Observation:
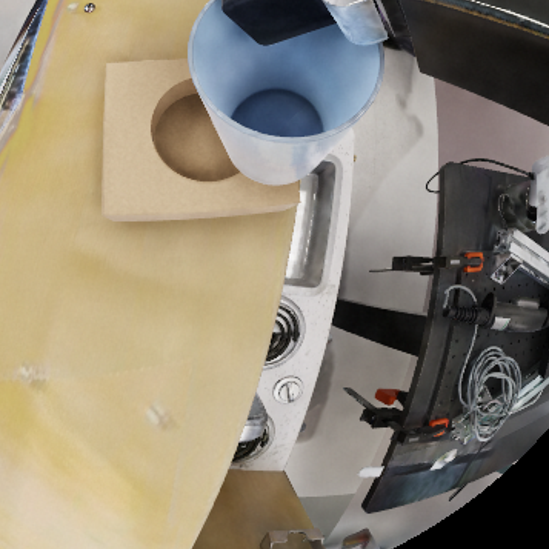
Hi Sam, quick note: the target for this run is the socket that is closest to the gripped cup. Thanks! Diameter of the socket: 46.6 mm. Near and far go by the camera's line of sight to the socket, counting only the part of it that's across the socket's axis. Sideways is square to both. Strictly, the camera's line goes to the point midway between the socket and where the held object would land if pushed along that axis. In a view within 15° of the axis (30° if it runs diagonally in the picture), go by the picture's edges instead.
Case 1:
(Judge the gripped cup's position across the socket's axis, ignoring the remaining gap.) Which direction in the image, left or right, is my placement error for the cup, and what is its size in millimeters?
Right, 27.2 mm
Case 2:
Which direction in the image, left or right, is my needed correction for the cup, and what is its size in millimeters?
Left, 27.2 mm
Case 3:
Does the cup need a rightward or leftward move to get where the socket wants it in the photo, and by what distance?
Leftward, 27.2 mm
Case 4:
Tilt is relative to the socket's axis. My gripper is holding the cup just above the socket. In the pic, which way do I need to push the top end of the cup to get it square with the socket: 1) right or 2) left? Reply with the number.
1
